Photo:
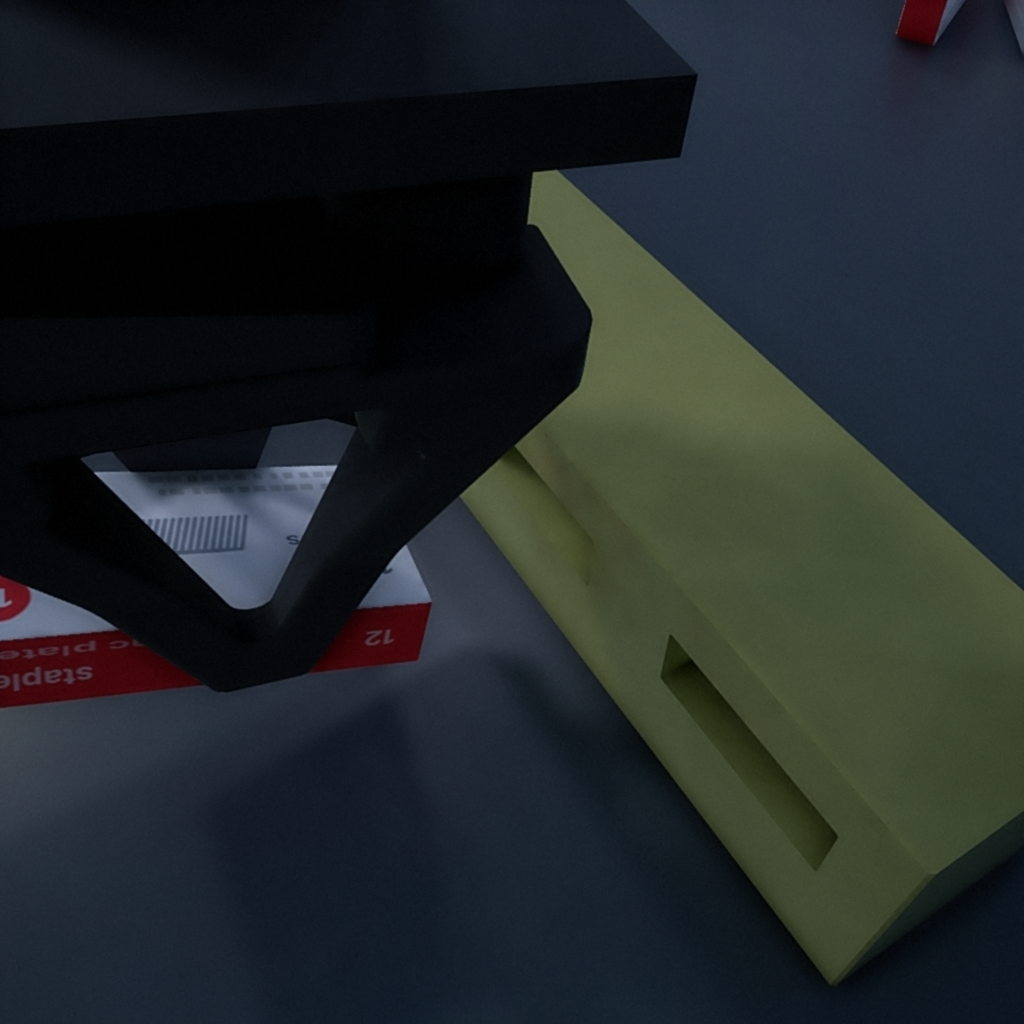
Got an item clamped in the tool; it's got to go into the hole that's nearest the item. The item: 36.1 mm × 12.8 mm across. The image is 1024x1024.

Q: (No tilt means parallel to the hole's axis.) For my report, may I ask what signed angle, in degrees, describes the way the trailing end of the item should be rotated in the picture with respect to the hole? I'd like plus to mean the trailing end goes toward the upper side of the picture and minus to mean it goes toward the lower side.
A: -21°
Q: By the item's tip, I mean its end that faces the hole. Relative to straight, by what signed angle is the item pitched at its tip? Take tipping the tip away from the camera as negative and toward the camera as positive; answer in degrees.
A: -8°
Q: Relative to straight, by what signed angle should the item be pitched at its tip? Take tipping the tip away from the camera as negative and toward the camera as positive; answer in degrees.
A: +8°
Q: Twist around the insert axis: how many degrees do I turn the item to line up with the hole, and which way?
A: 8°, clockwise
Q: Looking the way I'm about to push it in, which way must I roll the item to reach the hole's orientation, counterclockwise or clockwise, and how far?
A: Clockwise, 8°.
